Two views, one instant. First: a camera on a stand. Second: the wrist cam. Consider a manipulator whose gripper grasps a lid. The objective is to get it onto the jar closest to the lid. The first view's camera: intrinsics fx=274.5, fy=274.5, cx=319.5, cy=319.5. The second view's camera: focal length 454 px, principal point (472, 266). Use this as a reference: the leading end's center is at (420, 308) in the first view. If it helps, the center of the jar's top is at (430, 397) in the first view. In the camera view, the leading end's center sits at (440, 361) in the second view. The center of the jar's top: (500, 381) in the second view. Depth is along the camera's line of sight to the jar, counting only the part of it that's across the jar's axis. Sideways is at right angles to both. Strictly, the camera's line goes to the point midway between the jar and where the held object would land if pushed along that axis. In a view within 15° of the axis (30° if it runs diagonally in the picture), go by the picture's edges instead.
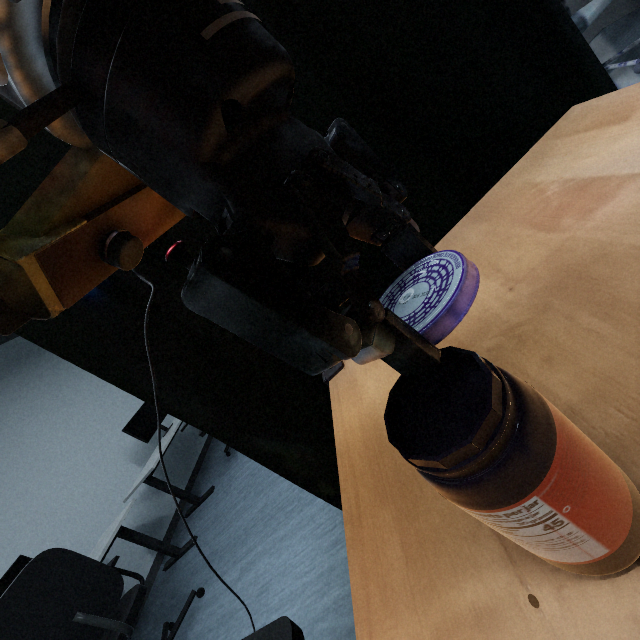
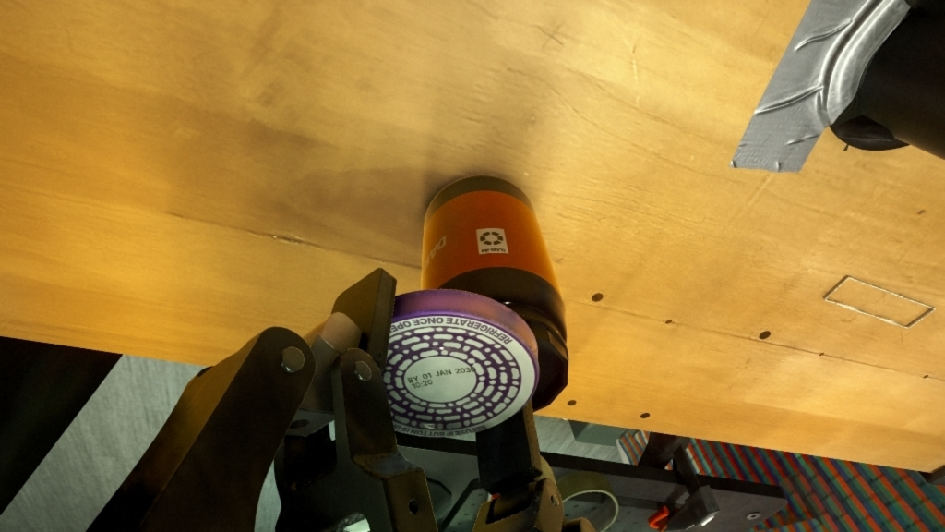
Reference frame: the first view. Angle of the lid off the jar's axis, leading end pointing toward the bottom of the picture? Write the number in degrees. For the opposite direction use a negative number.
-1
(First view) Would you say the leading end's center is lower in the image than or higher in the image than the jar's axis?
Higher
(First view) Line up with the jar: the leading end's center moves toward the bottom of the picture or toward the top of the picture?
Down
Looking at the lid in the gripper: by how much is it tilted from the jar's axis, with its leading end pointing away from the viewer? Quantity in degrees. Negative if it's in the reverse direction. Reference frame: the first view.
-1
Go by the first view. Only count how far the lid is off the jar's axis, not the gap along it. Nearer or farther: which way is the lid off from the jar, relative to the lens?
Farther
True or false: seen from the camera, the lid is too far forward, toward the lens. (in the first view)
False
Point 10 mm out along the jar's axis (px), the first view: (416, 387)
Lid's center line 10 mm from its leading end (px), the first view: (408, 297)
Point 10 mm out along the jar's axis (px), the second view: (503, 400)
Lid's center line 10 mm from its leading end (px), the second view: (440, 384)
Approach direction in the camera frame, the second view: [-0.06, -0.61, 0.79]
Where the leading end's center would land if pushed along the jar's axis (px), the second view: (440, 322)
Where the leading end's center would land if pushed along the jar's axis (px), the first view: (442, 327)
